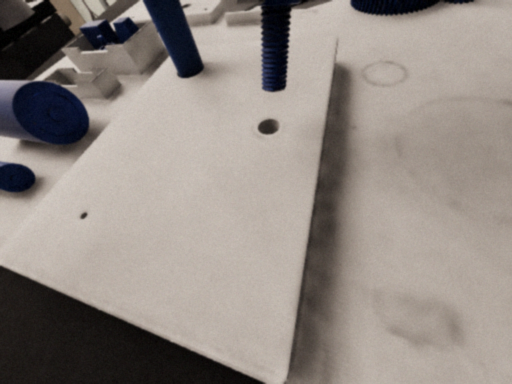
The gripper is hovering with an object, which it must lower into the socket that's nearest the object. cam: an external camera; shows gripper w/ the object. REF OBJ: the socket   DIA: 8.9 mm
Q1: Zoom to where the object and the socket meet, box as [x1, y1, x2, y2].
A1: [180, 0, 370, 190]
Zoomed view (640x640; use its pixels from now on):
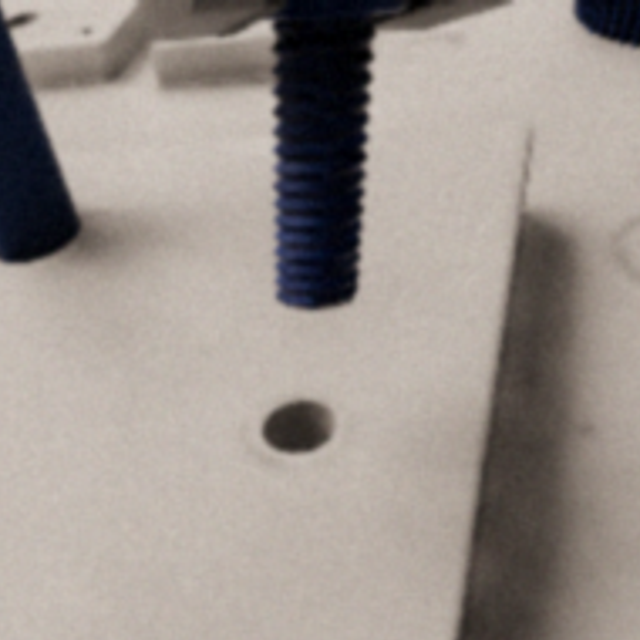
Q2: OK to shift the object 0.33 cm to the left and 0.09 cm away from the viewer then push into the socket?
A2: No. Tilt the object's upper end 7 deg to the left and 13 deg toward the viewer, pivoting on its leading end. Then make that move, and guide it straight in.
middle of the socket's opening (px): [299, 425]
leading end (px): [316, 296]
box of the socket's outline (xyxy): [263, 400, 336, 452]
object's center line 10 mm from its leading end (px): [319, 173]
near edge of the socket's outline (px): [301, 452]
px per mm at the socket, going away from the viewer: 5.6
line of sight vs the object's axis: 72 deg
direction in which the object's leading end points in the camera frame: [0.04, 0.68, 0.73]
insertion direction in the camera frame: [0.16, 0.50, 0.85]
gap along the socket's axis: 1.64 cm
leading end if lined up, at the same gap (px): [282, 297]
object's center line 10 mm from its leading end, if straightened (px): [306, 184]
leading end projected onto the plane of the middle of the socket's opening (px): [327, 426]
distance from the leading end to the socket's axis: 0.34 cm
